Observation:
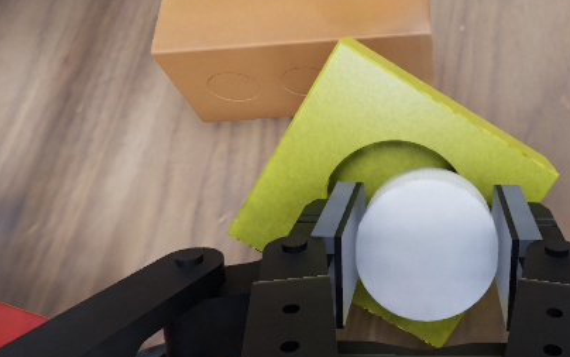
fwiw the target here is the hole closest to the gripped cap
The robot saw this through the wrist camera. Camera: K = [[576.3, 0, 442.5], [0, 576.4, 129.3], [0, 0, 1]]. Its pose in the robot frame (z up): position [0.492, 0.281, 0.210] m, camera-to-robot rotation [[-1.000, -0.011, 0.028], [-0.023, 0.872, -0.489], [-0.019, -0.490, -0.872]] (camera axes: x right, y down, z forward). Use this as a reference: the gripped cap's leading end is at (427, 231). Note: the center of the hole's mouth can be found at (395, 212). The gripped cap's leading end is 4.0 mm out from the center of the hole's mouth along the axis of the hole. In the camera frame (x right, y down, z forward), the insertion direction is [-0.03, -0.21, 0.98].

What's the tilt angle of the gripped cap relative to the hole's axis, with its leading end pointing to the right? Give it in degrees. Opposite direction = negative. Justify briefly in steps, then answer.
Leading end at (427, 231)
10 mm back along its center line: (427, 241)
If it were straight, that would be at (428, 245)
The difference has a component of 0.8 px to the left
At about 3.79 px/mm, that's 0.8 / 3.79 = 0.2 mm
Its tail end leans asin(0.2 / 10) = 1° that way, so its leading end points to the right
Answer: 1
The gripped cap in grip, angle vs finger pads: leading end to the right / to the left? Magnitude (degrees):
0°
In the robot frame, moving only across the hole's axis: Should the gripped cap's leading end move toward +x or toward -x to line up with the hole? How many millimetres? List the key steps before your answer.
Move to the right ≈ -9.5 mm, along [-1.00, 0.01, -0.09]
Move away from the viewer ≈ -3.5 mm, along [0.07, 0.75, -0.66]
x: -9.5 × -1.0 + -3.5 × 0.07 = 9.3 mm
Answer: 9.3 mm +x
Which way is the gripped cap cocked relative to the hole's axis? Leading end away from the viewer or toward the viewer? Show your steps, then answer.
If it were straight, the gripped cap would be seen about 22° from end-on
It's seen about 16° from end-on
Its tail end leans 22 - 16 = 6° toward the viewer, so its leading end points away from the viewer
Answer: away
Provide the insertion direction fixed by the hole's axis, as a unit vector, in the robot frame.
[0.06, -0.66, -0.75]
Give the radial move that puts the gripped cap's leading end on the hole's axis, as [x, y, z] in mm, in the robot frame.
[9.2, -2.7, 3.1]
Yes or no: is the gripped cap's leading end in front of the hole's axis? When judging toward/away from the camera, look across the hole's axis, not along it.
no
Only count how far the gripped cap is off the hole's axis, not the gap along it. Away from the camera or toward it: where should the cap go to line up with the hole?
Toward it
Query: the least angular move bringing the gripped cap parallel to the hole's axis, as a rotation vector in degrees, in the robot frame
[-6, -1, 0]
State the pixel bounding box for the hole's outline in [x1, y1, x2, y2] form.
[320, 140, 469, 281]
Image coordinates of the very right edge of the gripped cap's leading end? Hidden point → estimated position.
(492, 235)
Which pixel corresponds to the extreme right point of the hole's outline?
(469, 217)
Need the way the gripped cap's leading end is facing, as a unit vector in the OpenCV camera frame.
[-0.02, -0.11, 0.99]
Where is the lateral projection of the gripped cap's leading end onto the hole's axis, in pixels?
(394, 217)
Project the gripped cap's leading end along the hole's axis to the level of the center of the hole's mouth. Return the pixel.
(427, 226)
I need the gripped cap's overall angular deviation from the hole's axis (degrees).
6
